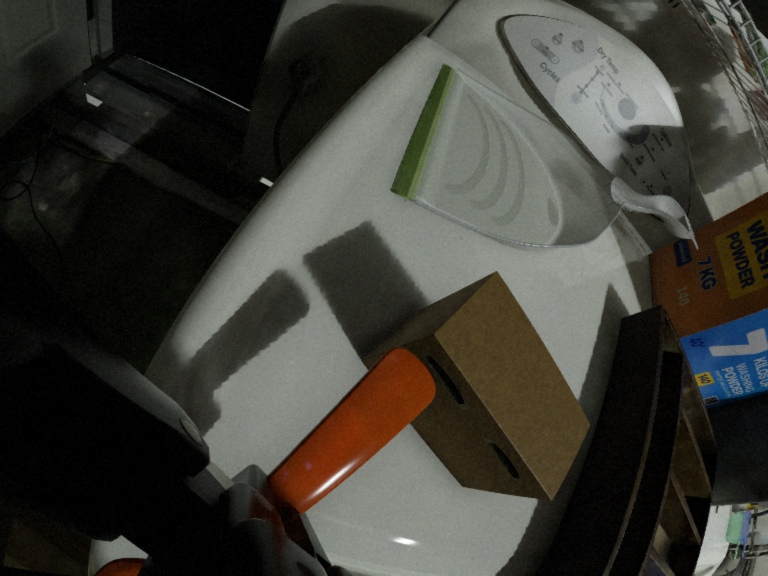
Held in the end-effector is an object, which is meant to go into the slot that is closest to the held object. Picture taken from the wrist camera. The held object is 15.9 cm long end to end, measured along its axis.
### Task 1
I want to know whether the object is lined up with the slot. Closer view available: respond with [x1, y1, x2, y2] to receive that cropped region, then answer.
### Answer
[240, 190, 540, 490]
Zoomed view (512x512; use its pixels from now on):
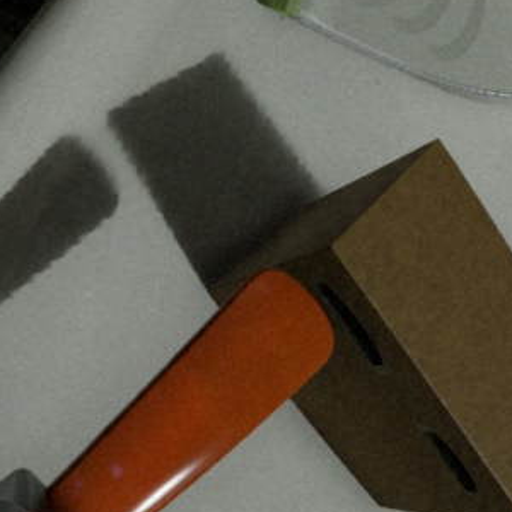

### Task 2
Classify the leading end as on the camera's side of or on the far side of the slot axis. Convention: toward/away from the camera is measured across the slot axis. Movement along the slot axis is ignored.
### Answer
Camera's side

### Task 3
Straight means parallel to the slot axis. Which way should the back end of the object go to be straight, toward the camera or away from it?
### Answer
Toward the camera, by 8°.
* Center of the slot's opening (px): [352, 325]
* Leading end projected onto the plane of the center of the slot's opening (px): [335, 273]
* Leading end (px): [311, 298]
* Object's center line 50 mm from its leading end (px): [118, 481]

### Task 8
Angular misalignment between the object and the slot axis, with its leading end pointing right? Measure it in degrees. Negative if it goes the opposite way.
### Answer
0
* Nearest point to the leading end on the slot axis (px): [329, 350]
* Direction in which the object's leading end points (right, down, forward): [0.69, -0.57, 0.45]
